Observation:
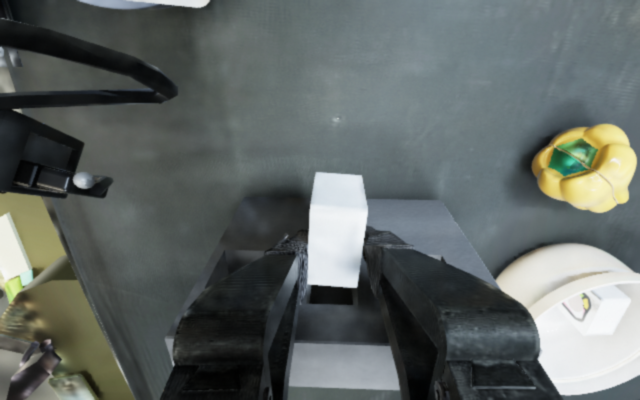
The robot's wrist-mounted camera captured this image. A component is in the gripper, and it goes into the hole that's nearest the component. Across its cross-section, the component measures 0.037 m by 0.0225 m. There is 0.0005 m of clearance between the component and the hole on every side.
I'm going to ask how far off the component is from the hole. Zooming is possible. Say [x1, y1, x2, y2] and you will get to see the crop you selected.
[220, 130, 410, 320]
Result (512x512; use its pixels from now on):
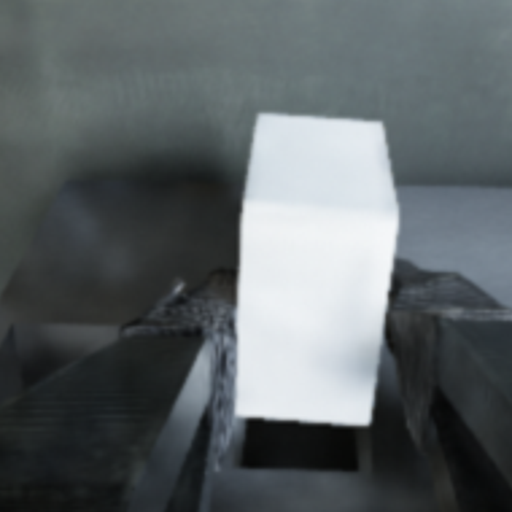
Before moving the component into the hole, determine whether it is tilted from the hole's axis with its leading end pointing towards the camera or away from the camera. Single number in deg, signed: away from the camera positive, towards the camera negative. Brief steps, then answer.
If it were straight, the component would be seen about 52° from end-on
It's seen about 52° from end-on
Its tail end leans 52 - 52 = 0°
Final answer: 0
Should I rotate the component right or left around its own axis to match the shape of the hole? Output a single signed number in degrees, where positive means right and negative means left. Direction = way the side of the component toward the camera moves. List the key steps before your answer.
Across its leading end, its midline runs from [241, 350] to [363, 359]
Matched to the hole, that would run from [241, 350] to [363, 358]
So it's rolled about 1° left
Final answer: 1
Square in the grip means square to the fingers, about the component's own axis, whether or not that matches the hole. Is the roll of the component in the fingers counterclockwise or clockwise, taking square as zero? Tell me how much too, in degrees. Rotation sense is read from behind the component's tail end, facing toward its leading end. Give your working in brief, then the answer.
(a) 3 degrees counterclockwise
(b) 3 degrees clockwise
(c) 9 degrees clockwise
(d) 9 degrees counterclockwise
Across its leading end, its midline runs from [241, 350] to [363, 359]
Square in the fingers, that would run from [241, 352] to [363, 357]
So it's rolled about 3° clockwise
Final answer: b
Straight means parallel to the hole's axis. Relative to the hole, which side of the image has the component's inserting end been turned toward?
Left
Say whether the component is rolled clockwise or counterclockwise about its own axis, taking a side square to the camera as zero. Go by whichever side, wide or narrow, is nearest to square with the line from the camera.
counterclockwise
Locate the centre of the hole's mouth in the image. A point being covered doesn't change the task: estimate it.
[301, 392]
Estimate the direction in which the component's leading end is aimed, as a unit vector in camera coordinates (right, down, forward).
[-0.06, 0.89, 0.45]
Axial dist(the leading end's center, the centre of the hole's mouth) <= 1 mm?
no
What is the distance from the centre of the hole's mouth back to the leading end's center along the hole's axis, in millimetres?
8.6 mm
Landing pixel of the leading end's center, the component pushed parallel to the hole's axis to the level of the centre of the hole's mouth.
[301, 392]
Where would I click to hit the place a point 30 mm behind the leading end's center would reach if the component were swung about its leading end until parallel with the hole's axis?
[306, 206]
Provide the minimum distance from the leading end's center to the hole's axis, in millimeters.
0.1 mm
